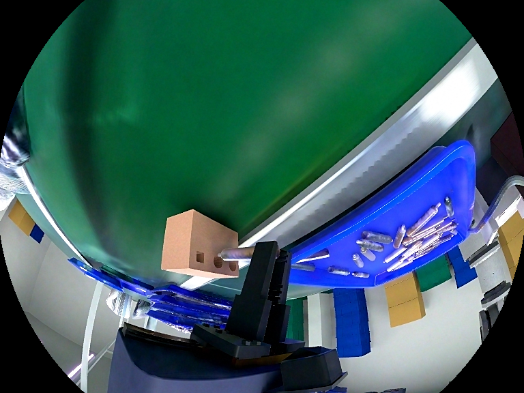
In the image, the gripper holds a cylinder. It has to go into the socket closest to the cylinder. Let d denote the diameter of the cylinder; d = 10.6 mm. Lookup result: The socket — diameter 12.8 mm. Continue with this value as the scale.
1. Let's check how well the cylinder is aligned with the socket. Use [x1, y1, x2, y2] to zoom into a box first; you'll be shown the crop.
[180, 190, 280, 290]
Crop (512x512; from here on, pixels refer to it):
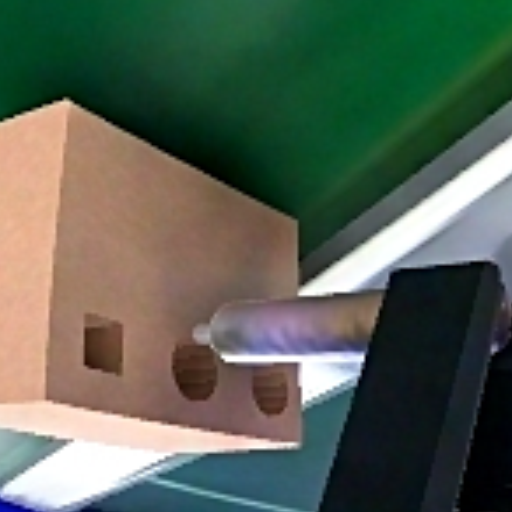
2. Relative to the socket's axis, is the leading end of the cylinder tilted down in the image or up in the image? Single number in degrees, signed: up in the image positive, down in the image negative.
4
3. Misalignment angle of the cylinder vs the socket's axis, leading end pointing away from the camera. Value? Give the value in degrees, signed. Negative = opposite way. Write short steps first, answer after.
Leading end at (198, 334)
30 mm back along its center line: (312, 328)
If it were straight, that would be at (340, 313)
The difference has a component of 23.9 px closer to the camera
At about 3.12 px/mm, that's 23.9 / 3.12 = 7.7 mm
Its tail end leans asin(7.7 / 30) = 15° that way, so its leading end points farther from the camera
Answer: 15
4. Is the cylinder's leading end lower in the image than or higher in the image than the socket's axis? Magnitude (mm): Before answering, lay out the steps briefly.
Leading end at (198, 334), socket at (195, 368)
Gap along the axis ≈ 0.5 mm
Pushed straight in, it lands at (196, 334)
Its miss has a component of 33.7 px up in the image
Scale that way ≈ 5.43 px/mm
Offset = 33.7 / 5.43 = 6.2 mm
Answer: 6.2 mm higher
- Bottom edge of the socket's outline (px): (200, 403)
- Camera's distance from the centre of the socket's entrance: 17.3 cm
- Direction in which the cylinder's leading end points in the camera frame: [-0.77, 0.25, 0.59]
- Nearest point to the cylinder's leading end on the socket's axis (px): (197, 368)
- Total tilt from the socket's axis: 15 deg
